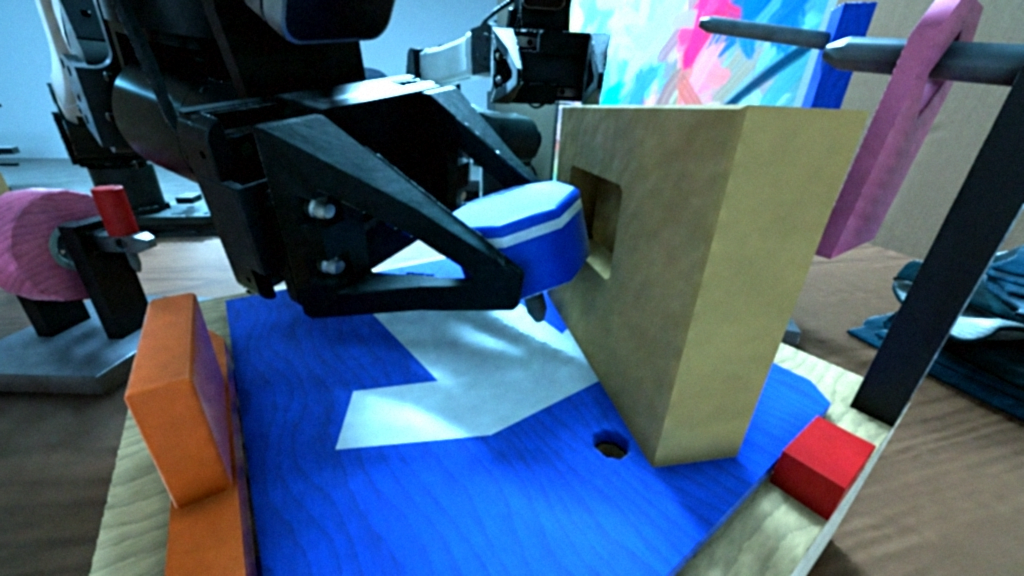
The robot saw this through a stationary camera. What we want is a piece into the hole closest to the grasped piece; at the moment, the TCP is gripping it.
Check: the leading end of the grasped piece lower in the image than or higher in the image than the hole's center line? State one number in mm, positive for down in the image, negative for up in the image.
0.3
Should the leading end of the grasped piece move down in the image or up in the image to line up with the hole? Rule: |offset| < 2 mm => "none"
none
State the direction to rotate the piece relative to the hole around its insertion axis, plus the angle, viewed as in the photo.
clockwise, 2.3°
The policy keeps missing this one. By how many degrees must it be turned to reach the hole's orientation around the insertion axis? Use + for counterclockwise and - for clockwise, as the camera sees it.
-2.3°
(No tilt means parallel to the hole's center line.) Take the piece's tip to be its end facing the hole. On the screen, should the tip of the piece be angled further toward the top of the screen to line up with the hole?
No
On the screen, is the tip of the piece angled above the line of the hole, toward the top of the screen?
Yes
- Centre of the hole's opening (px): (587, 217)
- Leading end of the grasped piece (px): (574, 217)
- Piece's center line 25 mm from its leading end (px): (509, 240)
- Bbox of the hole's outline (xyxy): [563, 164, 623, 282]
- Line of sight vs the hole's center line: 68.5°
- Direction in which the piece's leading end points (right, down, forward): [0.93, -0.34, 0.14]
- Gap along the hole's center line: 5.1 mm
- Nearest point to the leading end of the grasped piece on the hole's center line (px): (574, 217)
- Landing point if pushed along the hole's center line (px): (587, 217)
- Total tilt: 17.8°
